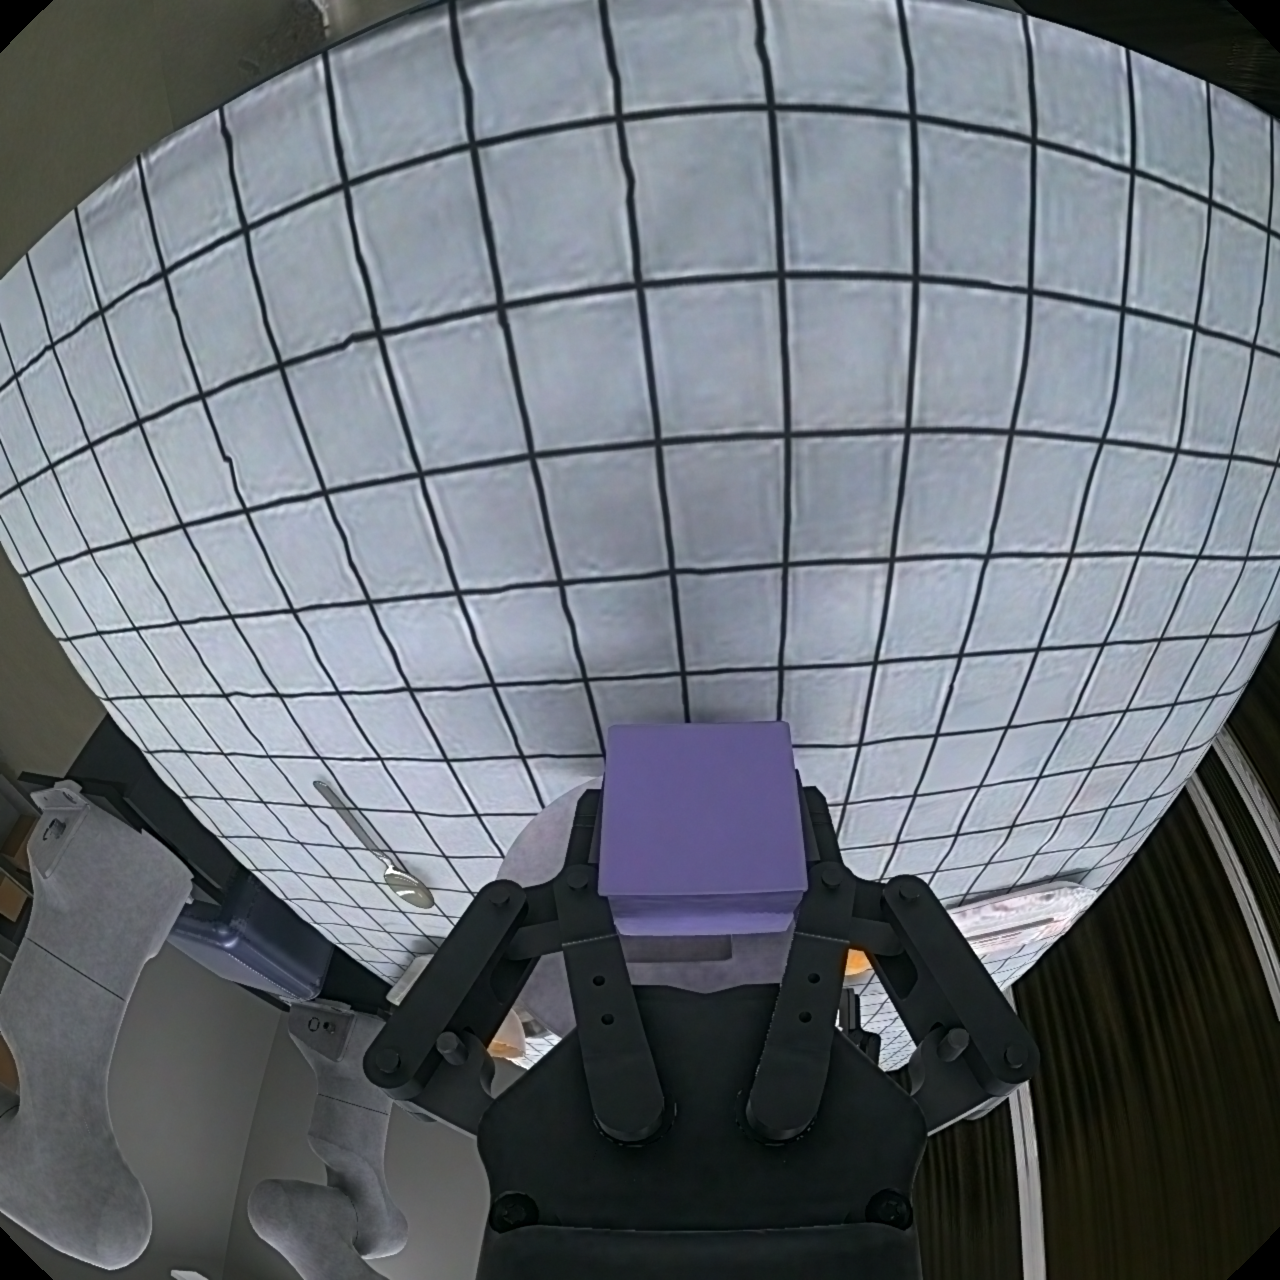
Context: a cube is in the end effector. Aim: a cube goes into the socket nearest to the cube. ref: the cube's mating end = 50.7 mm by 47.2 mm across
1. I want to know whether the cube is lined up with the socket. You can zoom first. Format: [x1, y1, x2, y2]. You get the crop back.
[510, 760, 970, 1220]
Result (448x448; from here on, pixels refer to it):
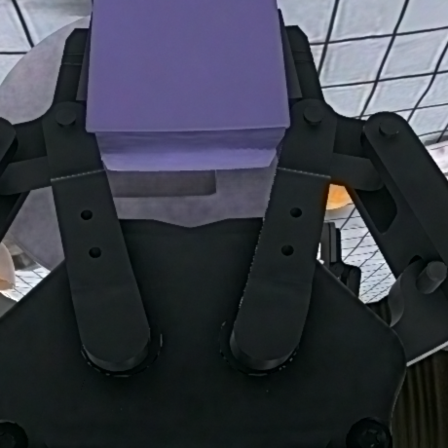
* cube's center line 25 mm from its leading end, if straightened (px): (183,61)
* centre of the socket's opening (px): (138,131)
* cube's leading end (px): (187,102)
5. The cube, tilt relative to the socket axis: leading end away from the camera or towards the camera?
away
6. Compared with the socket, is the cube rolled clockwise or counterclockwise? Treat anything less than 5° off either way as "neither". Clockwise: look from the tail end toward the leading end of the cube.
neither
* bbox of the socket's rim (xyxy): [56, 68, 217, 196]
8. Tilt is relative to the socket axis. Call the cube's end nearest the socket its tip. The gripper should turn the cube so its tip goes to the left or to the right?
So the tip goes to the right.
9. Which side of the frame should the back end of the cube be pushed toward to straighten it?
Left
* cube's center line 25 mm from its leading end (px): (188,75)
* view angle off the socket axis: 27°
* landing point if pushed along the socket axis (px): (189,123)
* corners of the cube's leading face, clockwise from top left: (112,39), (259,35), (269,167), (106,171)
